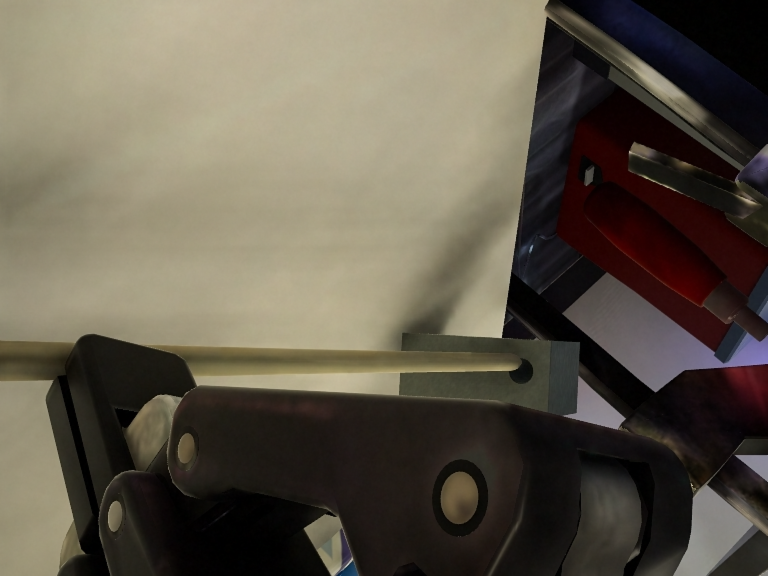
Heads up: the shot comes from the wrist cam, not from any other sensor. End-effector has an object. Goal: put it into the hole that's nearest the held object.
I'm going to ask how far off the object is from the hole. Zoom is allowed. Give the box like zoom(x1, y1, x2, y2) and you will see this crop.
zoom(470, 310, 570, 410)
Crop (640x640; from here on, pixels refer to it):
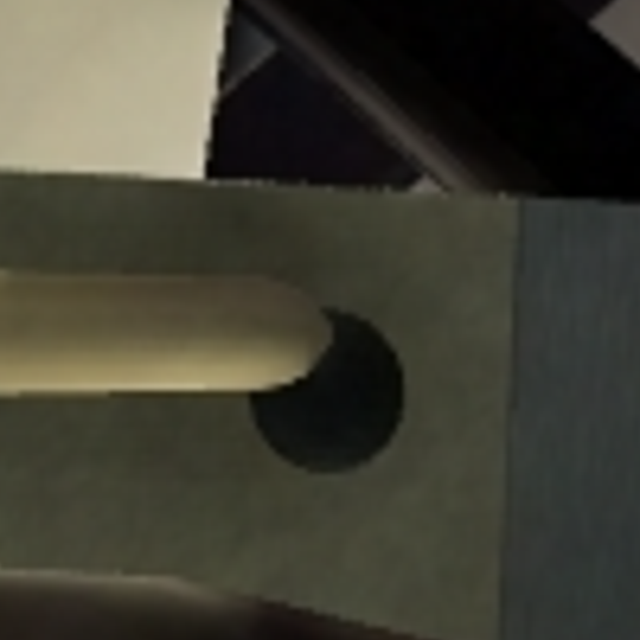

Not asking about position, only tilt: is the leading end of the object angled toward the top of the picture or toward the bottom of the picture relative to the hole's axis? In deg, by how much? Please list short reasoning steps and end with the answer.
Leading end at [315, 333]
20 mm back along its center line: [124, 332]
If it were straight, that would be at [174, 334]
The difference has a component of 3.8 px toward the top of the picture
At about 20.63 px/mm, that's 3.8 / 20.63 = 0.2 mm
Its rear end leans asin(0.2 / 20) = 1° that way, so its leading end points toward the bottom of the picture
Answer: down, 1°

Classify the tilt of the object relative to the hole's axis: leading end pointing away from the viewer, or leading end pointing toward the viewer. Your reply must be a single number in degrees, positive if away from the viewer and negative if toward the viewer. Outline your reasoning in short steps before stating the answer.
If it were straight, the object would be seen about 20° from end-on
It's seen about 28° from end-on
Its rear end leans 28 - 20 = 8° away from the viewer, so its leading end points toward the viewer
Answer: -8

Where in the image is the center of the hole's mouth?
[326, 391]

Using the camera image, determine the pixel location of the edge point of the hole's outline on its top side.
[323, 308]

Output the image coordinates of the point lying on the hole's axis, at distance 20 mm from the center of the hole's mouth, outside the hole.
[185, 396]

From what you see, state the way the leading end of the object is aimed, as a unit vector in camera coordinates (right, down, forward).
[0.59, 0.07, 0.80]

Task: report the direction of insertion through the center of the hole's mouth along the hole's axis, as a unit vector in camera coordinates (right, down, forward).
[0.48, 0.07, 0.88]
